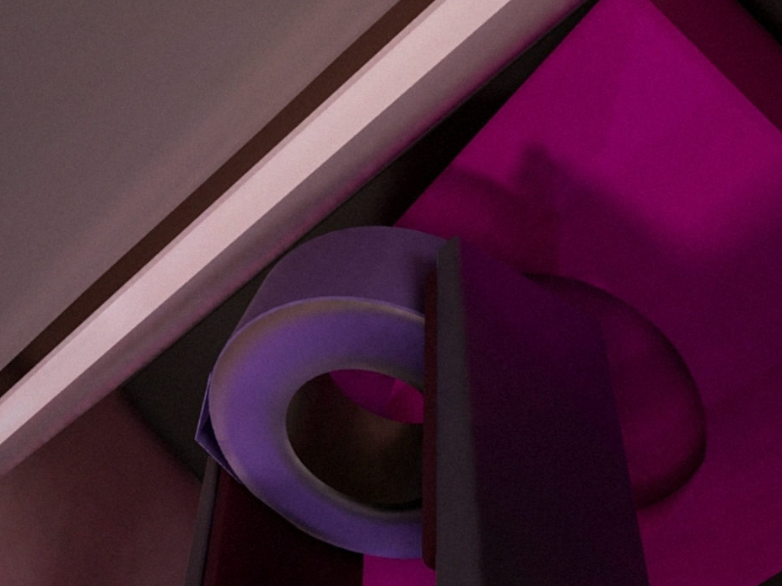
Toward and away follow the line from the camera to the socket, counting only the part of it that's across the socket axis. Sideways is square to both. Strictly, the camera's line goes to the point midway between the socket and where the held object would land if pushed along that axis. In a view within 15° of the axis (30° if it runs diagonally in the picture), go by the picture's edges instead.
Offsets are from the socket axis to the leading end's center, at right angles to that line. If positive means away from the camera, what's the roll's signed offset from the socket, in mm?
-4.1 mm
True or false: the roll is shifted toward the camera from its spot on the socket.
True
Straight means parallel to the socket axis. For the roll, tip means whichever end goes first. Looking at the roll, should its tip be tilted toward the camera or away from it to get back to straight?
away
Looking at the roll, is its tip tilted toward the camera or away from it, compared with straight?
toward
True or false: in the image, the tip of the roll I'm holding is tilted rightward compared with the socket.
False
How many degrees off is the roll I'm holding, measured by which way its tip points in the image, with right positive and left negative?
-13°
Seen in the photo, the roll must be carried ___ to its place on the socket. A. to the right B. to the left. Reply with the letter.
A
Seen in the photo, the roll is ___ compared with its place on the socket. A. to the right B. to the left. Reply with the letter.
B
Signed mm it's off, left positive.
22.1 mm
